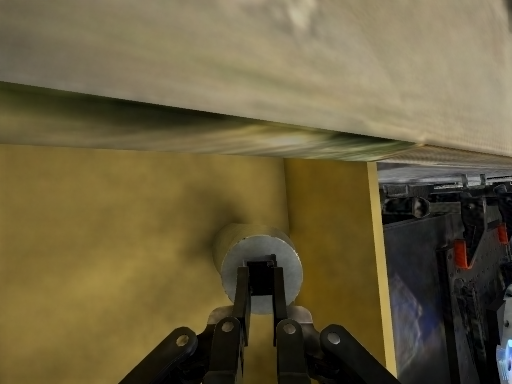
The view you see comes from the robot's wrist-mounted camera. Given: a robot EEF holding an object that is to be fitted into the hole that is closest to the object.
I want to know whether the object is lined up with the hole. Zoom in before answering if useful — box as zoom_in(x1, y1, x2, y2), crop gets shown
zoom_in(220, 240, 320, 340)
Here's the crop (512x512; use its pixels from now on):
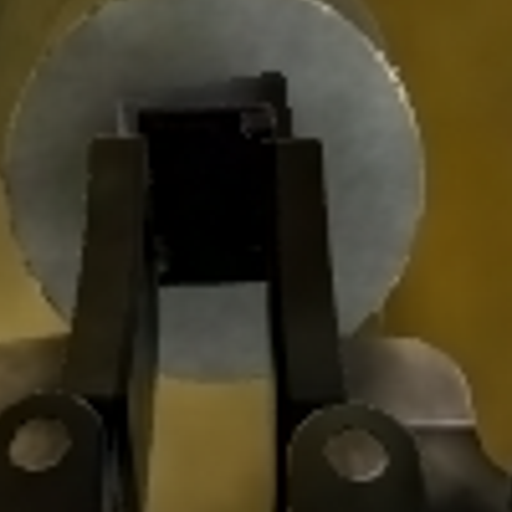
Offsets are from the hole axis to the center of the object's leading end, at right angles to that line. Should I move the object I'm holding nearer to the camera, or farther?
I should move it farther.
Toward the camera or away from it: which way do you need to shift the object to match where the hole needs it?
Away
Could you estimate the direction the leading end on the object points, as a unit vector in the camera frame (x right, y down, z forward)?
[0.01, -0.14, 0.99]
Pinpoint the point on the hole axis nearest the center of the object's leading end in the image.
x=212, y=194
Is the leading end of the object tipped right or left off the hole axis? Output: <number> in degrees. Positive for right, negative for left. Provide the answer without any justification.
-2
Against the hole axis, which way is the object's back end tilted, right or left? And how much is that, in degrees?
right, 2°
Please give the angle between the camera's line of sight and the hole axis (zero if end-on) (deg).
22°
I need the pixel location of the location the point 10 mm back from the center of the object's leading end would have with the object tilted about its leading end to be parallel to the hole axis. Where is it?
x=202, y=216
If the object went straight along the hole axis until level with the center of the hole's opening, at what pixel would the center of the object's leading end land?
x=204, y=169
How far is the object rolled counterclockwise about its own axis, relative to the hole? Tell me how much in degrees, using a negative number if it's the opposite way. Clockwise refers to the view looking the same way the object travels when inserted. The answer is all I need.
-9
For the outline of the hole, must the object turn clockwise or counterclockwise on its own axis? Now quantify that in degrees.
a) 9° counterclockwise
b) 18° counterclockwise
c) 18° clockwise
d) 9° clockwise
a
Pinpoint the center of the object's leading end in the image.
x=204, y=182
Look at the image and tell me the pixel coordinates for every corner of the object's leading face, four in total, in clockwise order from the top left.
x=133, y=104, x=273, y=102, x=274, y=259, x=137, y=261
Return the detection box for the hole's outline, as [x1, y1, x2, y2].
[109, 70, 316, 291]
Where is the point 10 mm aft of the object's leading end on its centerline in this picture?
x=204, y=222
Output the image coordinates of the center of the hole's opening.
x=212, y=181
